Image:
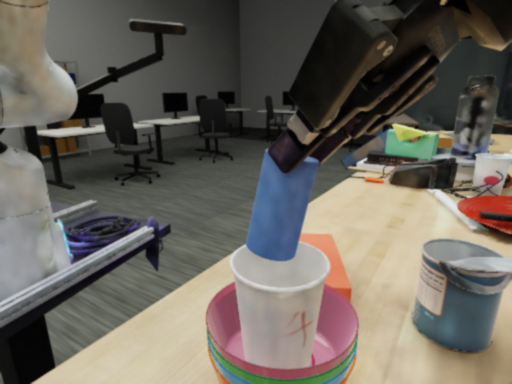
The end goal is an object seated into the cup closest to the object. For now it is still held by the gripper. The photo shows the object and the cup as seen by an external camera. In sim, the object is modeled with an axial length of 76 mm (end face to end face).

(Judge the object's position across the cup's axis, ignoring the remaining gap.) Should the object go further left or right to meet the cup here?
right

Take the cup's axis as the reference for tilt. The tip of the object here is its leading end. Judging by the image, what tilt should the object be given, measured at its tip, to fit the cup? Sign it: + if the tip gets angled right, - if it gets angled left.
12.2°

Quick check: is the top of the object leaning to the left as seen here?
No.

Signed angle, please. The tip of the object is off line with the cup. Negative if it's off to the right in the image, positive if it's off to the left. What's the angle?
12.2°

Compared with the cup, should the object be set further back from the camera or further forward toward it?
Further forward
